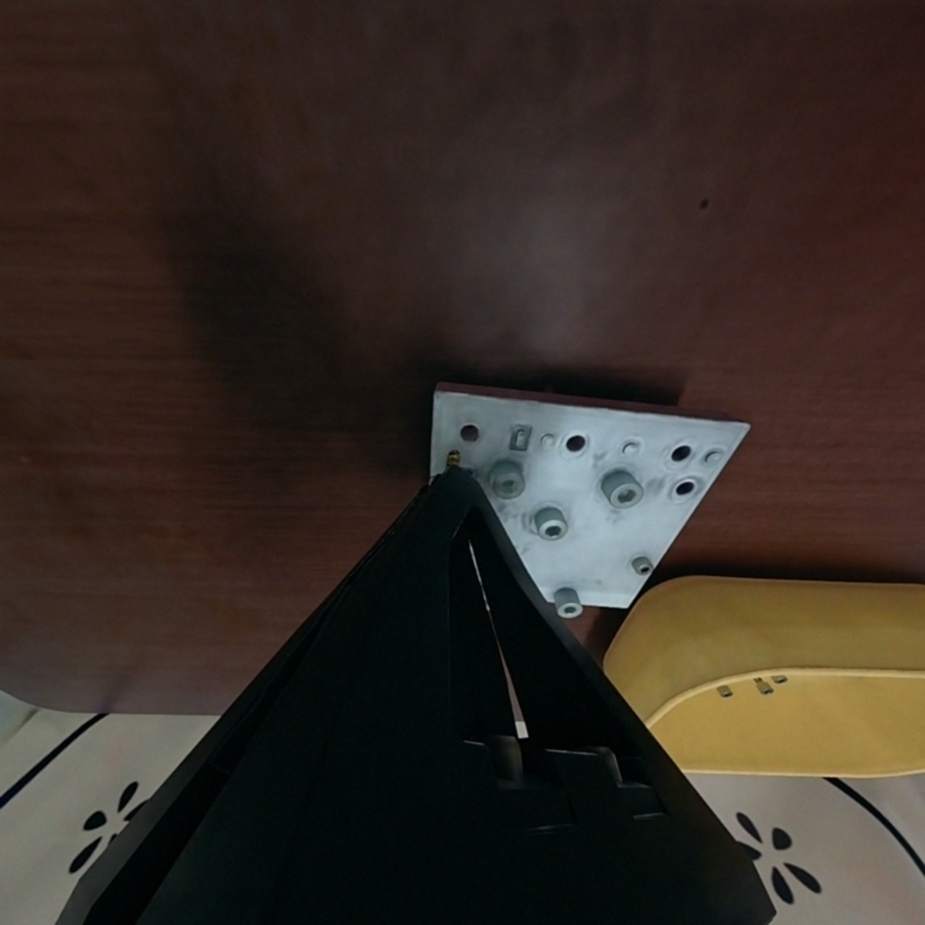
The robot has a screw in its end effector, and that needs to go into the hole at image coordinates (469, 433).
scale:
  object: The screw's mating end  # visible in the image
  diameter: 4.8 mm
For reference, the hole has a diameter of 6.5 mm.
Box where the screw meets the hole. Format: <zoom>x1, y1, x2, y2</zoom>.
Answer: <zoom>420, 400, 520, 500</zoom>
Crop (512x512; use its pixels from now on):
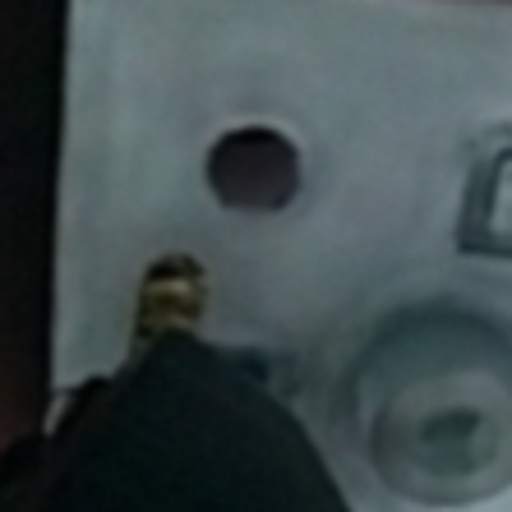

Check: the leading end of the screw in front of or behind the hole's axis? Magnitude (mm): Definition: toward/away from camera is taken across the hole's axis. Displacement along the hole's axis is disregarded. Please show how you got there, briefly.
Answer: Leading end at (175, 272), hole at (253, 170)
Gap along the axis ≈ 0.8 mm
Pushed straight in, it lands at (176, 266)
Its miss has a component of 98.7 px away from the viewer
Scale that way ≈ 12.29 px/mm
Offset = 98.7 / 12.29 = 8.0 mm
Answer: 8.0 mm behind

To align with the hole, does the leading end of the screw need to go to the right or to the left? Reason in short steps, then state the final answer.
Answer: Leading end at (175, 272), hole at (253, 170)
Gap along the axis ≈ 0.8 mm
Pushed straight in, it lands at (176, 266)
Its miss has a component of 73.9 px to the left
Scale that way ≈ 13.83 px/mm
Offset = 73.9 / 13.83 = 5.3 mm
Answer: right

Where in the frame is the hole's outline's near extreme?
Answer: (255, 127)

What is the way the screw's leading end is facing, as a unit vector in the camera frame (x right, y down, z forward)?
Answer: [0.06, -0.59, 0.80]

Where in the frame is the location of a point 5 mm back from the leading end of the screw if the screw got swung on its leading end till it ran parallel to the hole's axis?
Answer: (173, 307)
